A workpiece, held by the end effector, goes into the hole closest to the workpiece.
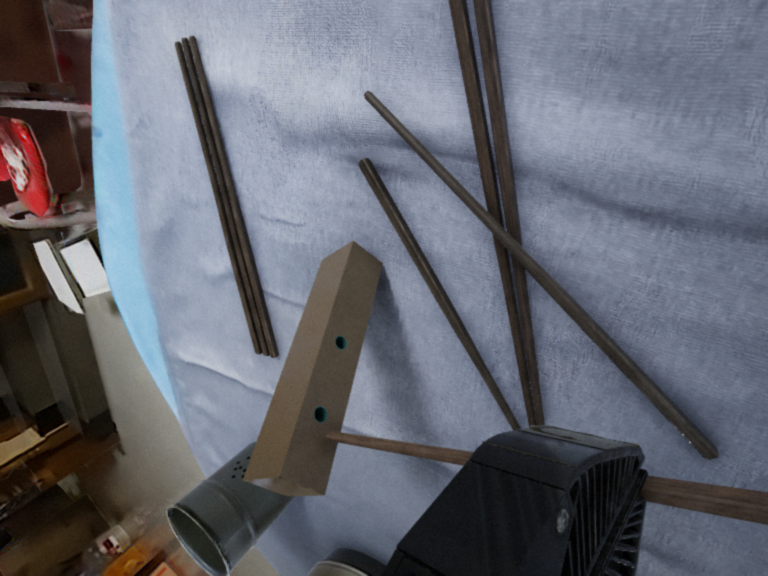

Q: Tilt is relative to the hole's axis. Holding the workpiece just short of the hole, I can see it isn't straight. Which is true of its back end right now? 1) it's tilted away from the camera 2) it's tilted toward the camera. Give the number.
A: 1
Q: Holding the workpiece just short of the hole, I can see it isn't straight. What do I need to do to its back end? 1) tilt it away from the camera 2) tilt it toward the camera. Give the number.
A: 2
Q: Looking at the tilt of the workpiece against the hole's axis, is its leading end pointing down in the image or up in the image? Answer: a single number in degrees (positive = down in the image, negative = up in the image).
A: -13
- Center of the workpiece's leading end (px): (328, 435)
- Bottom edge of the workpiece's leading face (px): (328, 440)
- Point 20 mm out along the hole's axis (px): (346, 408)
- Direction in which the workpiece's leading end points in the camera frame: [-0.77, 0.10, 0.63]
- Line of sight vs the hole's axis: 36 degrees
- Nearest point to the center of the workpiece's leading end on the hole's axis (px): (325, 413)
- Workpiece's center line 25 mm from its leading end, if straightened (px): (362, 429)
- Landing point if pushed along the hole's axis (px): (323, 436)
